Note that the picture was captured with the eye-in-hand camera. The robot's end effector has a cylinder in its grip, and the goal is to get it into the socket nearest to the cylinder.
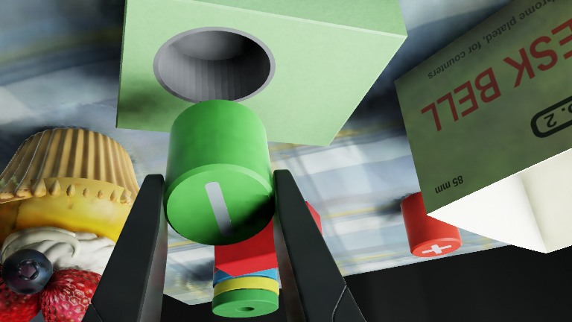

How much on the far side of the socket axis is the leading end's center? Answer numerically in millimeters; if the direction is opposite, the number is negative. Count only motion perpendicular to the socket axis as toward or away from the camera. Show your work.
Leading end at [218, 138], socket at [215, 69]
Gap along the axis ≈ 15.9 mm
Pushed straight in, it lands at [216, 94]
Its miss has a component of 24.9 px to the far side
Scale that way ≈ 2.1 px/mm
Offset = 24.9 / 2.1 = 11.9 mm
So: 11.9
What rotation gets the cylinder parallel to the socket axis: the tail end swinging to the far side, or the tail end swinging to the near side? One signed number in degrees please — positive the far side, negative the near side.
22
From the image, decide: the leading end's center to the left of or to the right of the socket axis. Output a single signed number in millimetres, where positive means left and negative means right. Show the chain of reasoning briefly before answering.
Leading end at [218, 138], socket at [215, 69]
Gap along the axis ≈ 15.9 mm
Pushed straight in, it lands at [216, 94]
Its miss has a component of 0.5 px right
Scale that way ≈ 3.39 px/mm
Offset = 0.5 / 3.39 = 0.1 mm
So: -0.1
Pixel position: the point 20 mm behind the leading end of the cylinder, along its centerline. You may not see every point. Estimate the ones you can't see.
[219, 183]
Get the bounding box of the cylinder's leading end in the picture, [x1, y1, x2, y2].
[169, 97, 266, 175]
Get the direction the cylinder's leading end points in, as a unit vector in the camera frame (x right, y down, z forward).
[-0.11, -0.62, 0.77]
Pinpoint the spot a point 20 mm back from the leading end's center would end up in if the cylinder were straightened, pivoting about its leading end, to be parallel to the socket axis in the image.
[220, 200]
